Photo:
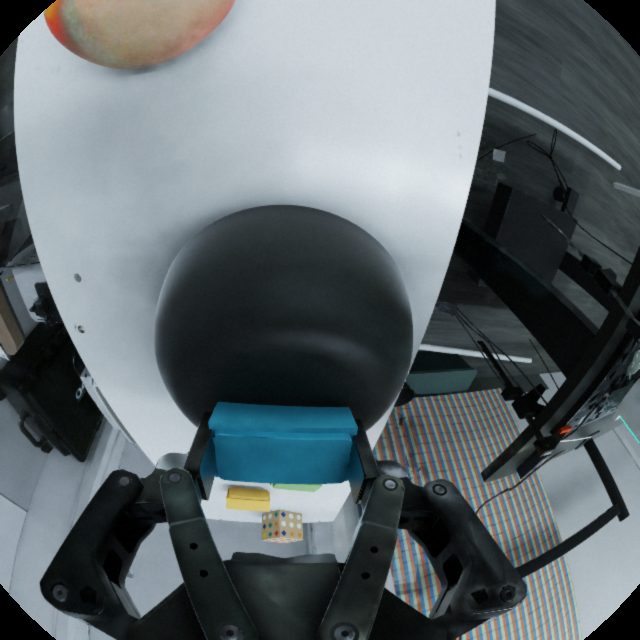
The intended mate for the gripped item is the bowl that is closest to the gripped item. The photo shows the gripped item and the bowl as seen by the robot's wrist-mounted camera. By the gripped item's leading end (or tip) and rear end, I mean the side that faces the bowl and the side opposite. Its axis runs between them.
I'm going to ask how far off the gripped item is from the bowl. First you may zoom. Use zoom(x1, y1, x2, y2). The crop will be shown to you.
zoom(160, 240, 510, 590)
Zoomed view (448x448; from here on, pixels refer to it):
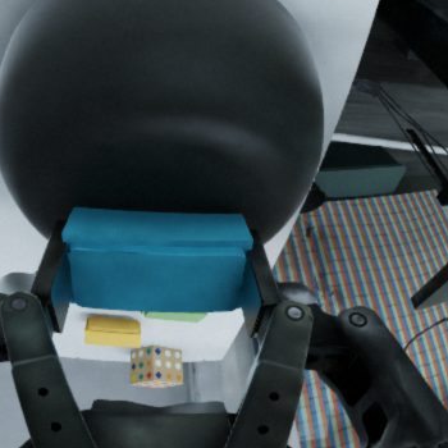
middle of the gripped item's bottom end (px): (156,247)
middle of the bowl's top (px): (155,223)
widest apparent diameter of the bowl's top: 251 px
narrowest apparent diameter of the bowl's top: 147 px
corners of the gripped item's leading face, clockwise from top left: (73,206), (242,213), (232,278), (78,273)
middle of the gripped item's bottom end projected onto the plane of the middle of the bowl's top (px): (156,229)
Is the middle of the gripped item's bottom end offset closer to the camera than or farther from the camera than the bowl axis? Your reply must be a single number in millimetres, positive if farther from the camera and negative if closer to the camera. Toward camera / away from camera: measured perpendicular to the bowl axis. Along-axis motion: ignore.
+4.0
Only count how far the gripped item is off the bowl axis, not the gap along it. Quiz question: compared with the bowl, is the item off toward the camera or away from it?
Away from it
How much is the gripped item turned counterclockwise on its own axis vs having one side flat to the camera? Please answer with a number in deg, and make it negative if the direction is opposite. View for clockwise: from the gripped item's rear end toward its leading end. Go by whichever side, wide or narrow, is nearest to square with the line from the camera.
-1
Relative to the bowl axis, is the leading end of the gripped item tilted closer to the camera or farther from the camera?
farther
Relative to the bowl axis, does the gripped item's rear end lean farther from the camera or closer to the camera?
closer
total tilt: 26 degrees
